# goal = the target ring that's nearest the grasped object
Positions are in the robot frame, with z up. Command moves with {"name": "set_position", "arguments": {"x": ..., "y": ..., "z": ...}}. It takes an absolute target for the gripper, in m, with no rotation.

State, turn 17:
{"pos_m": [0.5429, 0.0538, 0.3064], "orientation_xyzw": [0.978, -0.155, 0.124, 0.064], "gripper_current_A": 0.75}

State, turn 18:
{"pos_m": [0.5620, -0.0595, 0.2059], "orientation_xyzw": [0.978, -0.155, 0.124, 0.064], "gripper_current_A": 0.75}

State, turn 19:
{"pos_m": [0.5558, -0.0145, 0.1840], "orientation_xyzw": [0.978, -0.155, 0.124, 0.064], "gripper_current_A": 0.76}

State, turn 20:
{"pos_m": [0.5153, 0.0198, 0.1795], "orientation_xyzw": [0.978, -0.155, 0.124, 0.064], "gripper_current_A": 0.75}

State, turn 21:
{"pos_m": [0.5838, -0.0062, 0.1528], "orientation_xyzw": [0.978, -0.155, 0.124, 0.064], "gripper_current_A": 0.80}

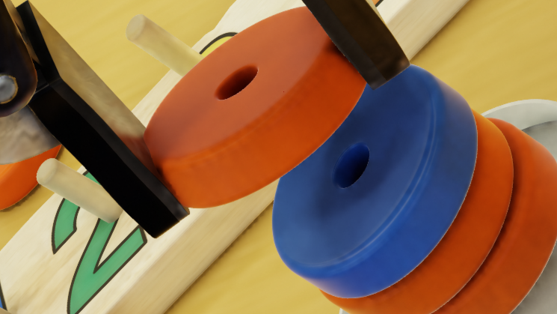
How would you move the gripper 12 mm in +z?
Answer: {"name": "set_position", "arguments": {"x": 0.5838, "y": -0.0062, "z": 0.1648}}
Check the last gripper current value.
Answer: 0.80 A
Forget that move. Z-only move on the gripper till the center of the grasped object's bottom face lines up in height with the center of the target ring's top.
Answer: {"name": "set_position", "arguments": {"x": 0.5838, "y": -0.0062, "z": 0.1390}}
